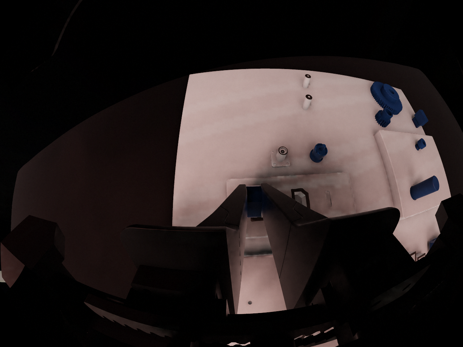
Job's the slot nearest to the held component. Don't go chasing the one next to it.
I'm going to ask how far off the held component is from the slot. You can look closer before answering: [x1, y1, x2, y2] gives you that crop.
[200, 160, 300, 260]
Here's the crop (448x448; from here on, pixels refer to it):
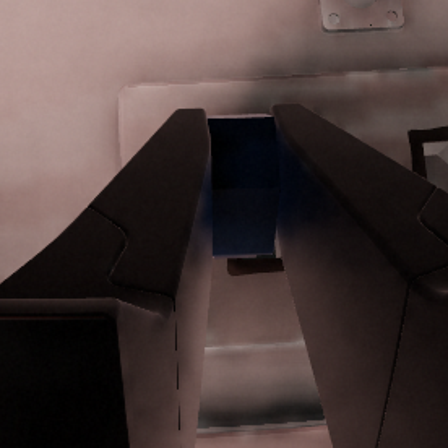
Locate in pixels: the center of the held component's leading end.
(232, 202)
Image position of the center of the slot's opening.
(258, 205)
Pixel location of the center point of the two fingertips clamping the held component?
(230, 142)
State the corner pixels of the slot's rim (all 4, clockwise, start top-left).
(234, 155), (274, 152), (282, 257), (240, 260)
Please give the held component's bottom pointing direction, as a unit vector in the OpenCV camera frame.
[0.05, 0.42, 0.91]
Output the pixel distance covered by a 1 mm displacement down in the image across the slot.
5.4
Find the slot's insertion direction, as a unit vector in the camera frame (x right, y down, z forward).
[0.07, 0.35, 0.93]
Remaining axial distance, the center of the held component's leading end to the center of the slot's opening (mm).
Hard to tell when looking along the axis: probably 15 to 30 mm. A side view would help.
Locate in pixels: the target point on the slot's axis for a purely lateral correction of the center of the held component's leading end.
(265, 187)
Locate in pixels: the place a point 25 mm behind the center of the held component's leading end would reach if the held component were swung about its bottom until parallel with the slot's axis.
(240, 167)
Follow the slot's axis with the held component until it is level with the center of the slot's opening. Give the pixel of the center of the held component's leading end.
(228, 218)
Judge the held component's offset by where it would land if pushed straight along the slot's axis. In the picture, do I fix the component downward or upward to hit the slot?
Fix it upward in the picture.
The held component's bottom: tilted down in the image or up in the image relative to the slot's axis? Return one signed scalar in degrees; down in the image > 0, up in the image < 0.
+4
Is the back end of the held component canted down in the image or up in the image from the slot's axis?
Up
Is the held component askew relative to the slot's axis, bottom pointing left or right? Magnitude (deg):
Left, 1 degree
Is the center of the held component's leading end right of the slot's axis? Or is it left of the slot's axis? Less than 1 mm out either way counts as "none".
Left
